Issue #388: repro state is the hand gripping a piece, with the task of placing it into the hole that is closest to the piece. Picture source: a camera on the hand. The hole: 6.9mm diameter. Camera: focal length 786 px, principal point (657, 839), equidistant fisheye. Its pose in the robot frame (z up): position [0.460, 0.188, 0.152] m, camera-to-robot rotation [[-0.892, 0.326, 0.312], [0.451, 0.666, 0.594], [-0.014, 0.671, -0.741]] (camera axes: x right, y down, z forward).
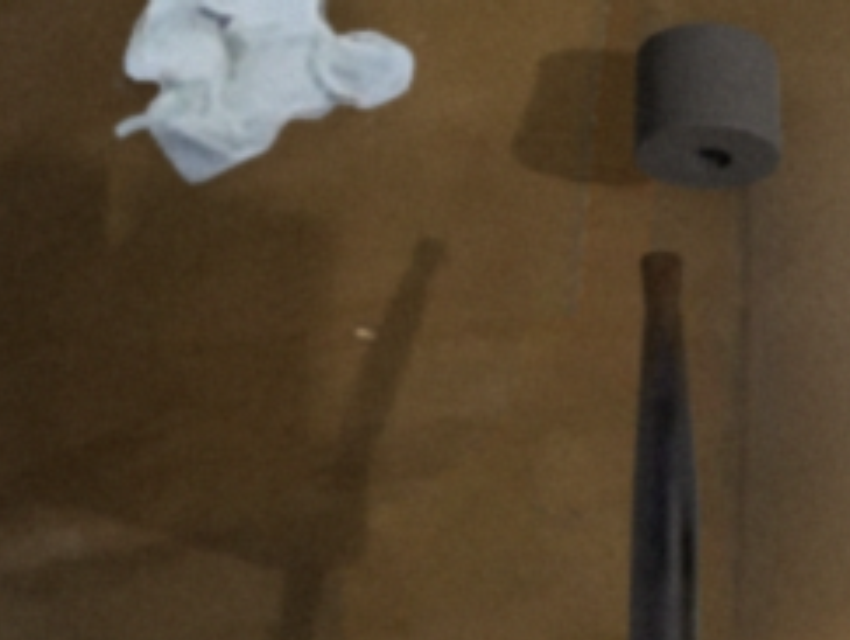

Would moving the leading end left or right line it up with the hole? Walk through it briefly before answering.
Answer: Leading end at (662, 262), hole at (707, 159)
Gap along the axis ≈ 25.6 mm
Pushed straight in, it lands at (662, 92)
Its miss has a component of 44.2 px left
Scale that way ≈ 7.68 px/mm
Offset = 44.2 / 7.68 = 5.8 mm
So: right
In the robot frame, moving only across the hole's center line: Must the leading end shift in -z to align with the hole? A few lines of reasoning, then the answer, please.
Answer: Move right ≈ 5.7 mm, along [-0.90, 0.44, 0.02]
Move away from the camera ≈ 18.5 mm, along [0.16, 0.36, -0.92]
z: 5.7 × 0.02 + 18.5 × -0.92 = -16.9 mm
So: yes
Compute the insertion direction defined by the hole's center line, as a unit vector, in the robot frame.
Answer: [-0.41, -0.82, -0.39]
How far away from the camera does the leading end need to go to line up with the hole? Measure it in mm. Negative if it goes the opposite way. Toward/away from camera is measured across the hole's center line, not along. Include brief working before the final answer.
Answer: Leading end at (662, 262), hole at (707, 159)
Gap along the axis ≈ 25.6 mm
Pushed straight in, it lands at (662, 92)
Its miss has a component of 66.8 px toward the camera
Scale that way ≈ 3.61 px/mm
Offset = 66.8 / 3.61 = 18.5 mm
So: 18.5
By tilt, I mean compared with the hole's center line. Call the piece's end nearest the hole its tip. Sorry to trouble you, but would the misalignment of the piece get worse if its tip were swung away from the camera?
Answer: Yes
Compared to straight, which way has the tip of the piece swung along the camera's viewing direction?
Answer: Away from the camera
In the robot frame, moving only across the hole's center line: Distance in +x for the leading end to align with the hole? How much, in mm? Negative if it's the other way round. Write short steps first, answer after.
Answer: Move right ≈ 5.7 mm, along [-0.90, 0.44, 0.02]
Move away from the camera ≈ 18.5 mm, along [0.16, 0.36, -0.92]
x: 5.7 × -0.9 + 18.5 × 0.16 = -2.2 mm
So: -2.2
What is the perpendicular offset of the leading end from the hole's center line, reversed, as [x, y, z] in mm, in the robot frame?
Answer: [-2.3, 9.2, -16.9]
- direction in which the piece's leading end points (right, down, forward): [0.01, -0.99, -0.16]
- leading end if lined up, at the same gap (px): (708, 311)
